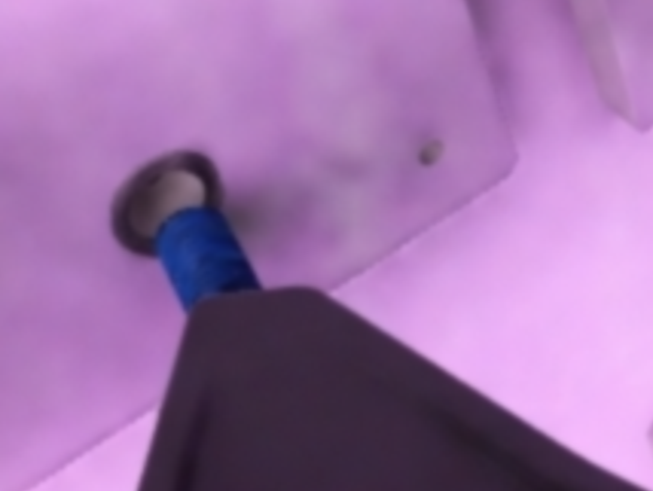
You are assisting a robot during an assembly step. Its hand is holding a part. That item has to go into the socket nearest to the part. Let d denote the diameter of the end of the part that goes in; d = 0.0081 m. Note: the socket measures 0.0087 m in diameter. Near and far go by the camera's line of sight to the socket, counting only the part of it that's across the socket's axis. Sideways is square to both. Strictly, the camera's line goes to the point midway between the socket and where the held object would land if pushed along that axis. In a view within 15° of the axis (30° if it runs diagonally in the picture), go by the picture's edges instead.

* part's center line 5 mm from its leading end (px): [205, 262]
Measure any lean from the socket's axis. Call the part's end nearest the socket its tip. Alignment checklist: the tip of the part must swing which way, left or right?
left
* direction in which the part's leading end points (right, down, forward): [-0.38, -0.53, 0.75]
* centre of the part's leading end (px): [190, 234]
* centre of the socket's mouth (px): [168, 206]
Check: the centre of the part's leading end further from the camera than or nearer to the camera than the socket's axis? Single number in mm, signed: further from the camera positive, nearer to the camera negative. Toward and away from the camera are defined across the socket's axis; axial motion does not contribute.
+2.2
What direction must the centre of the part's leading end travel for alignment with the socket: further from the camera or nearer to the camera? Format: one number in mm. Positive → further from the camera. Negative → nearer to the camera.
-2.2
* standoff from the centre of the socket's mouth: 3.3 mm
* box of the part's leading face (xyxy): [153, 203, 227, 265]
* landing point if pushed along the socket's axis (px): [179, 218]
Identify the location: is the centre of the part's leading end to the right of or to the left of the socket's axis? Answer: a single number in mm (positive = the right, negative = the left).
+0.2
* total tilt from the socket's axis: 6°
